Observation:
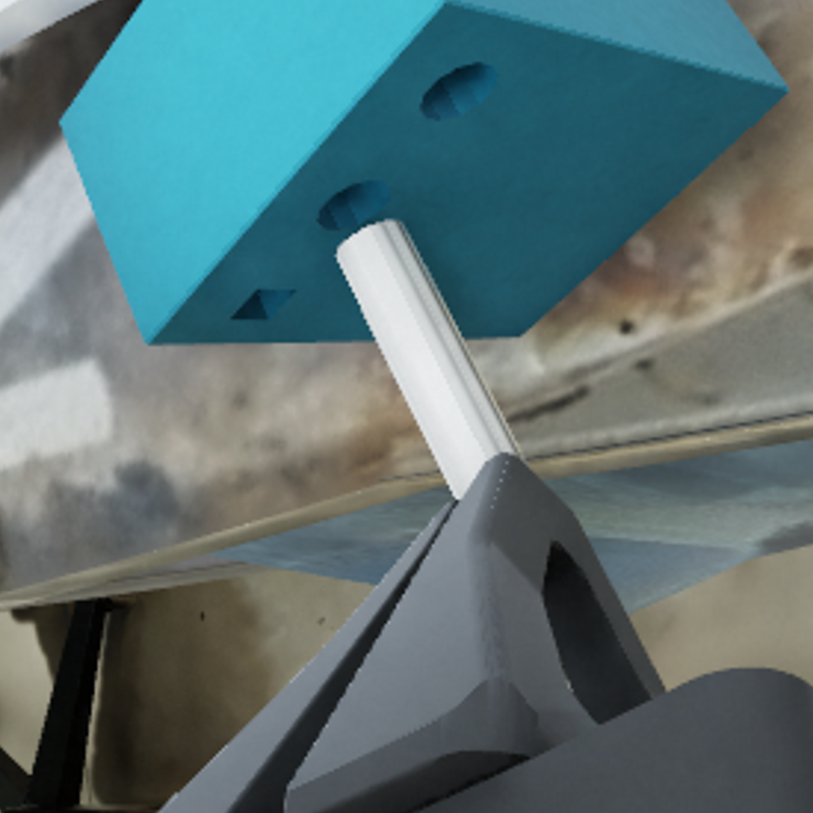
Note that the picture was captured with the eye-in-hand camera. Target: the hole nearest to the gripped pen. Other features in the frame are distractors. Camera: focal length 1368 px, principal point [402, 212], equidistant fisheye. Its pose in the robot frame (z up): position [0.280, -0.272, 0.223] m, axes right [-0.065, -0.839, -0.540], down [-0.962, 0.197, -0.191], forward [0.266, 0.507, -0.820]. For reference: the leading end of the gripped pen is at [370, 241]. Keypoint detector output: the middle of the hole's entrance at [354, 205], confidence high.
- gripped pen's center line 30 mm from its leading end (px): [469, 436]
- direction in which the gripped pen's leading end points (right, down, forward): [-0.43, -0.82, 0.38]
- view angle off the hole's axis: 62°
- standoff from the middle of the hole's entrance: 4.9 mm
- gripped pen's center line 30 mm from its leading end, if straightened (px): [467, 430]
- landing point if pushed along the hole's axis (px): [355, 212]
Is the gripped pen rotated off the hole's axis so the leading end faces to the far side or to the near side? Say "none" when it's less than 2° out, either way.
near side
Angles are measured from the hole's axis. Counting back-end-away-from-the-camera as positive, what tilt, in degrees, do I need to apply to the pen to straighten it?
-5 degrees
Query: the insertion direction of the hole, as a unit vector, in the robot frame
[0.90, 0.43, 0.00]
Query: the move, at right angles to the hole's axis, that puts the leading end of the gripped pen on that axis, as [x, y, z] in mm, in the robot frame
[0.4, -0.9, 1.6]
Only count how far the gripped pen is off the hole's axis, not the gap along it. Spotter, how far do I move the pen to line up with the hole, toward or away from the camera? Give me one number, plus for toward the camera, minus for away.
+1.8 mm
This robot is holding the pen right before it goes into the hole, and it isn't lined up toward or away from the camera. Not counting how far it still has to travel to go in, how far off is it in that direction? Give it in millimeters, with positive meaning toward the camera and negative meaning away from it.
-1.8 mm
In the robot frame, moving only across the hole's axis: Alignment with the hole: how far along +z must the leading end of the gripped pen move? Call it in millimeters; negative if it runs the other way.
1.6
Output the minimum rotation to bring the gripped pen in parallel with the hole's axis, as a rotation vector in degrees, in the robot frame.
[-2, 4, 2]
